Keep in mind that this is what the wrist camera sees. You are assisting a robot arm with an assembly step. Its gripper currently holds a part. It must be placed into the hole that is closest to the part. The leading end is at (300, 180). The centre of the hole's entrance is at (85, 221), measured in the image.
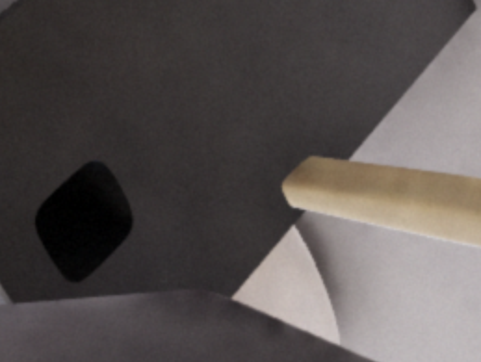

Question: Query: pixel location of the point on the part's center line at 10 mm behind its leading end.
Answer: (370, 192)

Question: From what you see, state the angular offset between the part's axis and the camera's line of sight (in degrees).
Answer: 42°

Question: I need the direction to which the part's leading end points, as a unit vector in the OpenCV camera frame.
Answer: [-0.68, -0.02, 0.73]

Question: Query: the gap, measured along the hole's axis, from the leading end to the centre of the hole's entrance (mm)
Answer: 16.3 mm

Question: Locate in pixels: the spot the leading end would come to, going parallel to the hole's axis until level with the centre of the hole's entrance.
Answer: (188, 169)

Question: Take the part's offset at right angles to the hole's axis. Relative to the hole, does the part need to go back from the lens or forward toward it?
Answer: Forward toward the lens, 12.8 mm.

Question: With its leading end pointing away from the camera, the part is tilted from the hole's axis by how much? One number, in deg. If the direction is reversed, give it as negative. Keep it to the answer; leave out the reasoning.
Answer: +6

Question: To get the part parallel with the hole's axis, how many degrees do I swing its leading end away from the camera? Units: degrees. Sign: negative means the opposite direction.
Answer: -6

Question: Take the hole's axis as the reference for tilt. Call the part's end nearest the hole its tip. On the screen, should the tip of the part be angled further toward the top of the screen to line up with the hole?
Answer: No

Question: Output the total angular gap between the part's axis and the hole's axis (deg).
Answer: 6°
